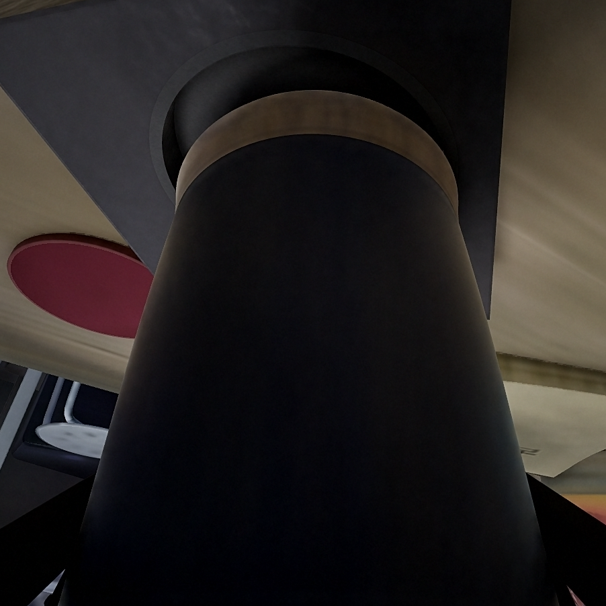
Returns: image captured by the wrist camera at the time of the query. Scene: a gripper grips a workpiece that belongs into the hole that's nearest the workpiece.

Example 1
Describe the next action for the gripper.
Tilt the workpiece's rear end 4° to the left and 5° further from the camera, pivoting on its leading end. Shift the workpiece 5.8 mm to the left and 5.6 mm nearer to the camera. Then slide it straight in.

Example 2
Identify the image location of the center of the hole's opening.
(302, 181)

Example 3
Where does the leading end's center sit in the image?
(317, 213)

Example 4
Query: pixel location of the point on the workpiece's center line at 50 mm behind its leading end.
(313, 358)

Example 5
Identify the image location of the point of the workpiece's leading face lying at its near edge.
(337, 88)

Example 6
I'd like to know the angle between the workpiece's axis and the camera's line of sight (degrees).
43°

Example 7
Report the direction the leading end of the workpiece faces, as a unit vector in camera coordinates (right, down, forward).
[0.02, -0.76, 0.65]

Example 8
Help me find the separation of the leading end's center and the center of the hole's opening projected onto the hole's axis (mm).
6.6 mm

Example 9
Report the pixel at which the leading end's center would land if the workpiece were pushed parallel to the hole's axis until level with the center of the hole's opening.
(319, 197)

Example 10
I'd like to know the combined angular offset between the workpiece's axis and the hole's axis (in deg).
6°
